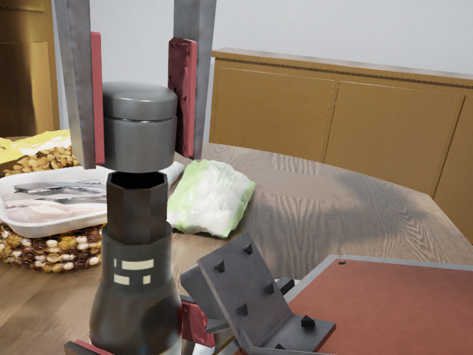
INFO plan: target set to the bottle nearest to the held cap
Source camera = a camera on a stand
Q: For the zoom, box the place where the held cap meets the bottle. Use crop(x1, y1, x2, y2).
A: crop(20, 20, 220, 220)
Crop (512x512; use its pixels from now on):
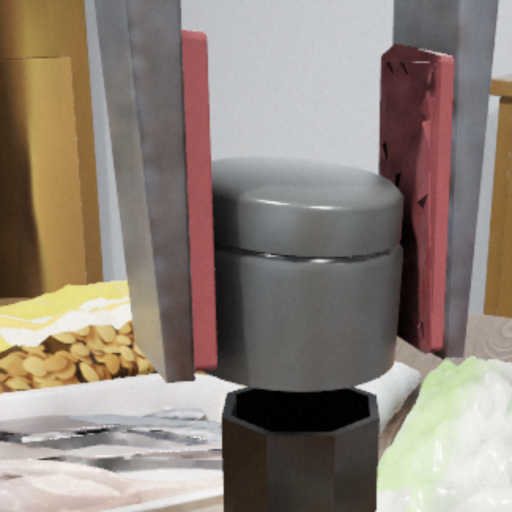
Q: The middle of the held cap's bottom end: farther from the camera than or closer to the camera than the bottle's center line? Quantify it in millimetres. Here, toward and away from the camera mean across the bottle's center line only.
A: 2.6 mm closer
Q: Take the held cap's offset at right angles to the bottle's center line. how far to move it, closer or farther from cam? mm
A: farther, 2.6 mm
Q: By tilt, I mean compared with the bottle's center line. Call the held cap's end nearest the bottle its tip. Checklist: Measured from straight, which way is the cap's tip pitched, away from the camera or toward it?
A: The tip is pitched 2° away from the camera.
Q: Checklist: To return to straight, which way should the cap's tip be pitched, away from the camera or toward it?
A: The tip should be pitched 2° toward the camera.
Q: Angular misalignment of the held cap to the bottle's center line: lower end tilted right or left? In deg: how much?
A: 2 degrees left
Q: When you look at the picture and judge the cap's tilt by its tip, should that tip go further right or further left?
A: The tip should go further right.
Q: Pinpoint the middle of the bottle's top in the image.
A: (302, 404)
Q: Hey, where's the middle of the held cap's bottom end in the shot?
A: (293, 351)
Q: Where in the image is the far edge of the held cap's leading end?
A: (293, 317)
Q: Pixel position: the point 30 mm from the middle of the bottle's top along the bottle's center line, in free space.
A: (303, 219)
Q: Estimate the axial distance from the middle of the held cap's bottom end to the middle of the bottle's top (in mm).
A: 10.0
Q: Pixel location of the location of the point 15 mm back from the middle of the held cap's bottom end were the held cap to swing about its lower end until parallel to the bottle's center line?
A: (293, 256)
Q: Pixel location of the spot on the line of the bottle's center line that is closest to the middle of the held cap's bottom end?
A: (302, 346)
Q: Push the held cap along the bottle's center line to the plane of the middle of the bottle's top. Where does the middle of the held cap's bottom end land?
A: (293, 411)
